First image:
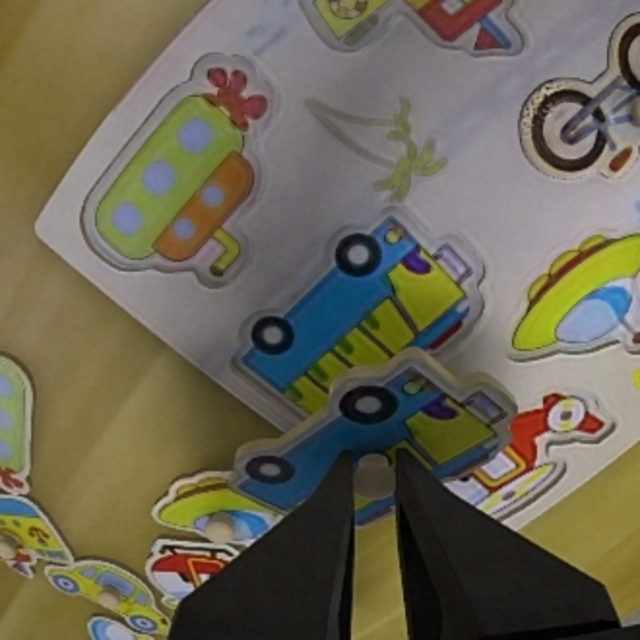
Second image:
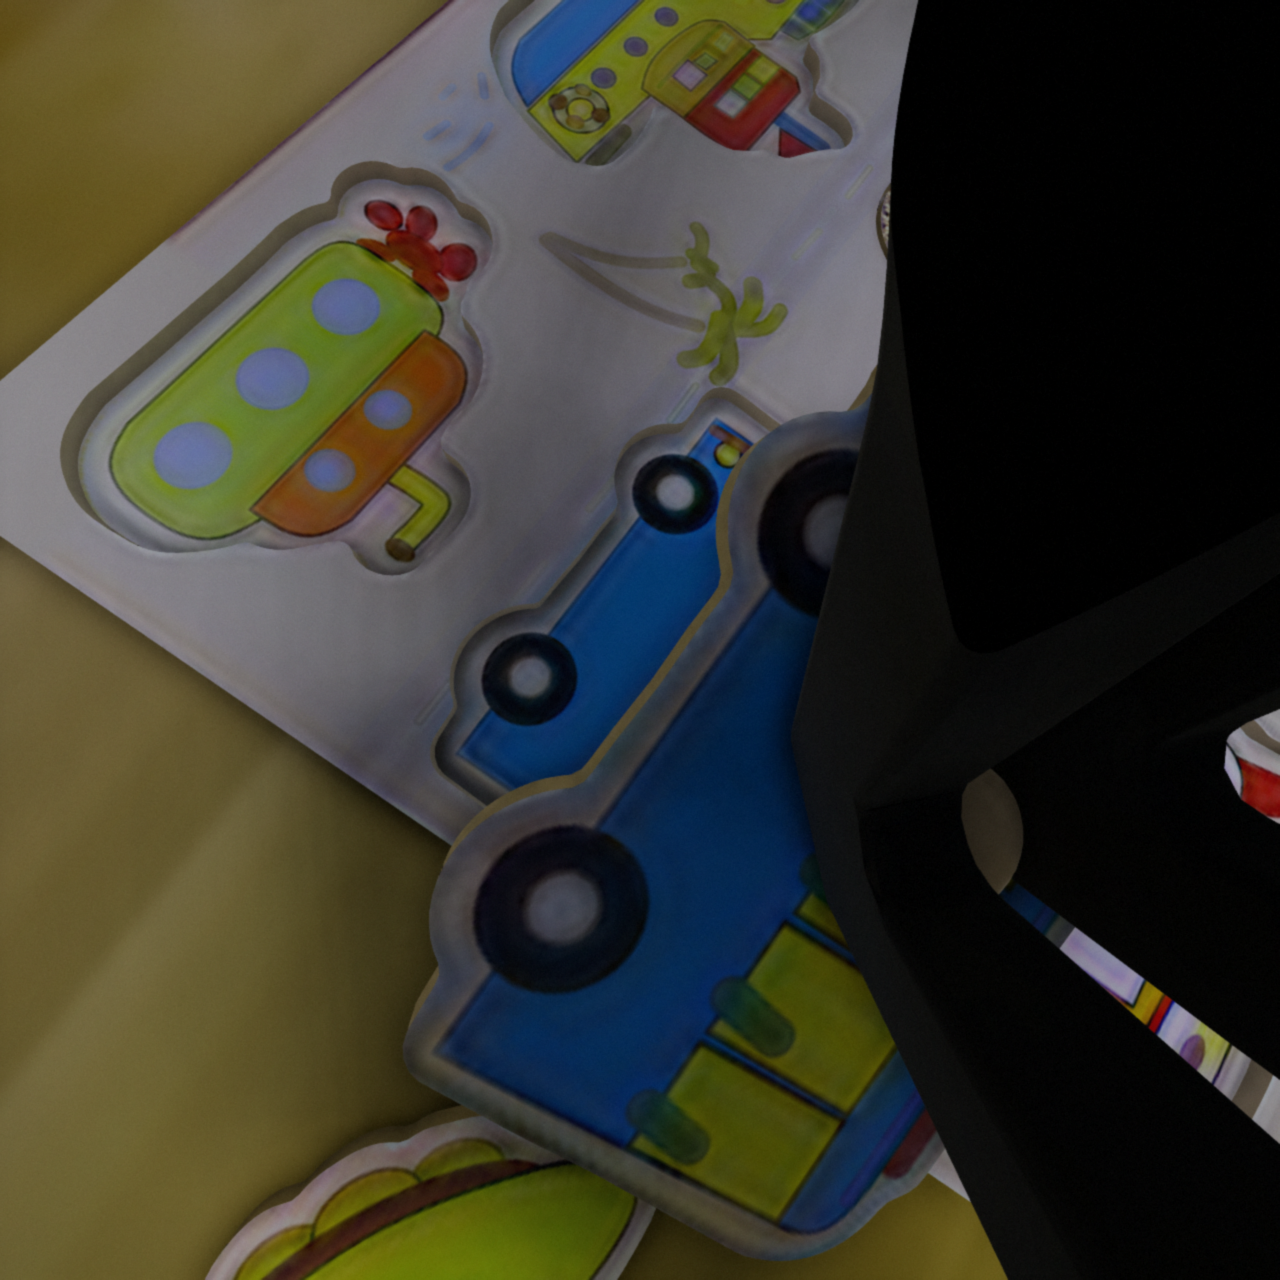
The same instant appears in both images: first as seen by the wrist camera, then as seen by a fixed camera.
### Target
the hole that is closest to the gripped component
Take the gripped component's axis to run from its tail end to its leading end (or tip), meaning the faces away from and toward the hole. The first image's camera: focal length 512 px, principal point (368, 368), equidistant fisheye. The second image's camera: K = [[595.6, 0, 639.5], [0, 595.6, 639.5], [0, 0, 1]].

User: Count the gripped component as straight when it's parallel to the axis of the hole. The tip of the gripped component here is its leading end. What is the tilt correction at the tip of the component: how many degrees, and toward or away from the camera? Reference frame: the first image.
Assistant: 15° away from the camera

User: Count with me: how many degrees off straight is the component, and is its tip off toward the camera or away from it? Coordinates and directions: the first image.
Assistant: 15 degrees, toward the camera.

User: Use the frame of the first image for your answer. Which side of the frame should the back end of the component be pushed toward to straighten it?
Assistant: Right

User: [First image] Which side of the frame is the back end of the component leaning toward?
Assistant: Left

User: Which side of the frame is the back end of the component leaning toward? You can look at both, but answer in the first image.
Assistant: Left

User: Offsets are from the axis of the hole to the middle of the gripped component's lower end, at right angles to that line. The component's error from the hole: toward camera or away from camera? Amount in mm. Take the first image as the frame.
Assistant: Away from camera, 22.0 mm.

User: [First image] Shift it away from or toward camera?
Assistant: Toward

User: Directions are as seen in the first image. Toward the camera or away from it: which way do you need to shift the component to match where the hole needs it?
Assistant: Toward
